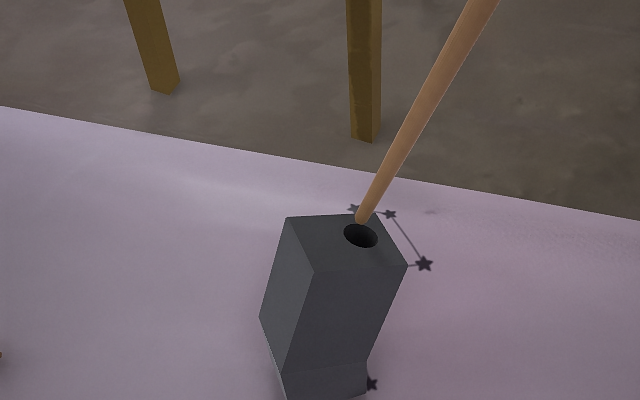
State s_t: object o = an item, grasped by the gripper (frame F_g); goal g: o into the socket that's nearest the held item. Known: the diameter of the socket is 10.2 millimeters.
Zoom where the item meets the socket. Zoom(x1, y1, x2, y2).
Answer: zoom(280, 120, 410, 250)
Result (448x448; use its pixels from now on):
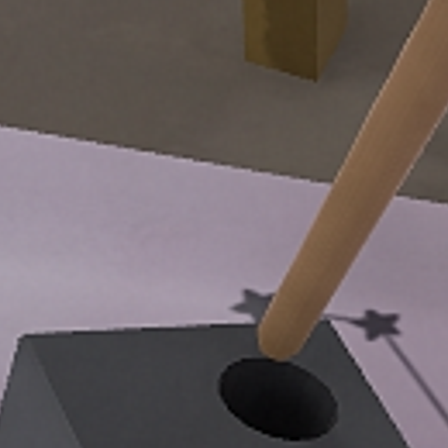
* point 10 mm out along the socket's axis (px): (312, 305)
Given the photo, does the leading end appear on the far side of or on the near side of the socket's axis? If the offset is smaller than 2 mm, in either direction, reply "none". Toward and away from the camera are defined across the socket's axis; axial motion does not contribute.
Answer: far side
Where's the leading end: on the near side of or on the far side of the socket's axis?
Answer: far side
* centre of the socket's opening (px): (278, 398)
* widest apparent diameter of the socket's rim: 124 px
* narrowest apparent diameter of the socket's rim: 75 px
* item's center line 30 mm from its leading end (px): (419, 91)
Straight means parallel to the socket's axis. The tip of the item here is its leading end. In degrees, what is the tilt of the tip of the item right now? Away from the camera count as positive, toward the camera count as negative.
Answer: +7°
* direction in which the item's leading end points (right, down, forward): [-0.32, 0.66, 0.68]
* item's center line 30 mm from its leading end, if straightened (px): (382, 48)
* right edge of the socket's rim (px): (338, 420)
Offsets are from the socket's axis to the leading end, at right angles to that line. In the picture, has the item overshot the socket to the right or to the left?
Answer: It has overshot to the left.
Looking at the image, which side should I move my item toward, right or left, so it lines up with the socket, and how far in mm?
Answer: Right, 1.8 mm
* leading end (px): (274, 347)
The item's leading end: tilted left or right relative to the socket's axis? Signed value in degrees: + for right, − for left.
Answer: -7
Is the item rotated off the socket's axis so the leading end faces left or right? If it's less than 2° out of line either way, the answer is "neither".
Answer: left
